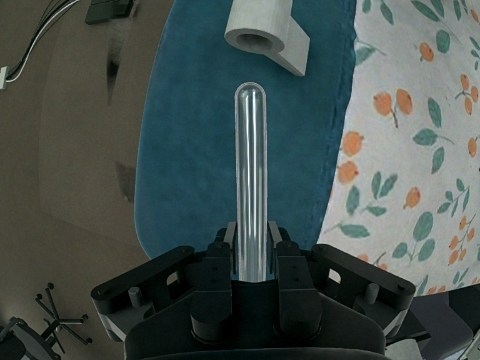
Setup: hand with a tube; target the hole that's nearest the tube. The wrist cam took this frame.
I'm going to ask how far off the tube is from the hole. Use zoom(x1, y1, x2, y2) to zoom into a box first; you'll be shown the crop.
zoom(150, 0, 340, 190)
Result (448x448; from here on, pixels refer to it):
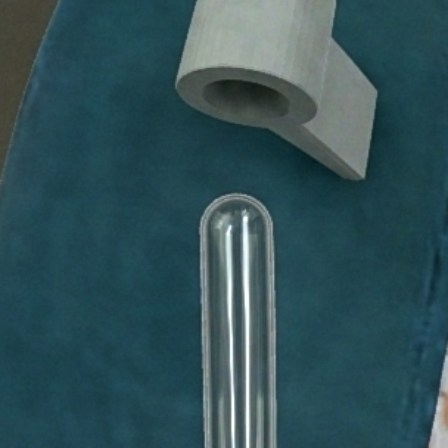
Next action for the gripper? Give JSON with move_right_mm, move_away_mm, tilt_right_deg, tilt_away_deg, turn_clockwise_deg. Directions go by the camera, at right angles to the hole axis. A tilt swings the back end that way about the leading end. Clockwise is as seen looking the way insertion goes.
{"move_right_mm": -2.2, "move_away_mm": -7.4, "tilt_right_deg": -12, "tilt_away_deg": 2, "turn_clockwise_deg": 0}
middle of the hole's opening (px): [246, 100]
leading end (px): [235, 195]
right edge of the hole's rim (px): [291, 109]
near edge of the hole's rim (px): [249, 81]
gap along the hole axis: 26 mm
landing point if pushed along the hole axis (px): [252, 112]
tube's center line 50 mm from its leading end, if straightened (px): [201, 372]
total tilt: 12°
